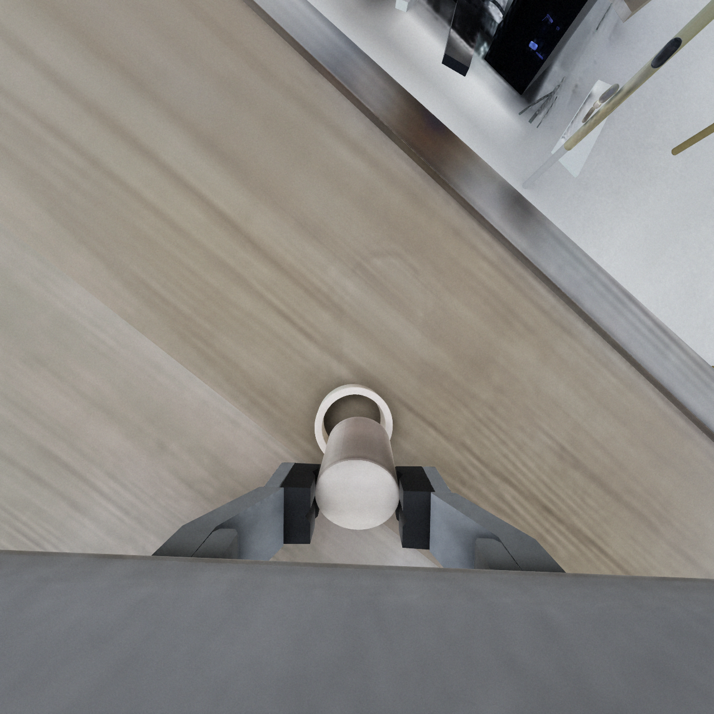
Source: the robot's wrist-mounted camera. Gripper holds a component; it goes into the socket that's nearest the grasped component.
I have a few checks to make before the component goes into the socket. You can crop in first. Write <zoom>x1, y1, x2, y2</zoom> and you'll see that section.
<zoom>290, 370, 440, 520</zoom>
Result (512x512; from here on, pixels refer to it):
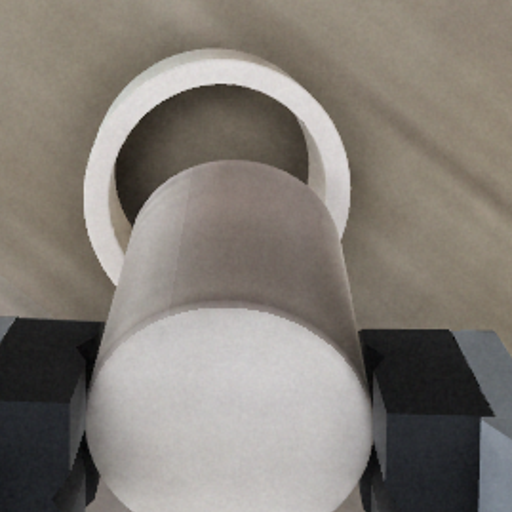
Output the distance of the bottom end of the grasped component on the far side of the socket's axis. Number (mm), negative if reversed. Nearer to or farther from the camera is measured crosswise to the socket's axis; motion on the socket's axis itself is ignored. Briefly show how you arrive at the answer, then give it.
Leading end at x=235, y=253, socket at x=219, y=194
Gap along the axis ≈ 8.1 mm
Pushed straight in, it lands at x=229, y=231
Its miss has a component of 38.2 px to the far side
Scale that way ≈ 6.67 px/mm
Offset = 38.2 / 6.67 = 5.7 mm
=> 5.7
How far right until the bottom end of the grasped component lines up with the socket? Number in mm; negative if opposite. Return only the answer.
-0.1
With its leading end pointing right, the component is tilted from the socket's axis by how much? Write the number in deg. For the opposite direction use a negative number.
10
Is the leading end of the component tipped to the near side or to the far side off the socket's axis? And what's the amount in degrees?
near side, 12°
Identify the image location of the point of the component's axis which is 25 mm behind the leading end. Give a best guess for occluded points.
x=229, y=401
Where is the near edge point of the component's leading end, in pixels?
x=206, y=159
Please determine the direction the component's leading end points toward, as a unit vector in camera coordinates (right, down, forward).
[0.03, -0.22, 0.97]
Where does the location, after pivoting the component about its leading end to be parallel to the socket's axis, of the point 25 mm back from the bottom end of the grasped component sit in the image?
x=259, y=347
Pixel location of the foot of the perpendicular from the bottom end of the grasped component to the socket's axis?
x=224, y=213
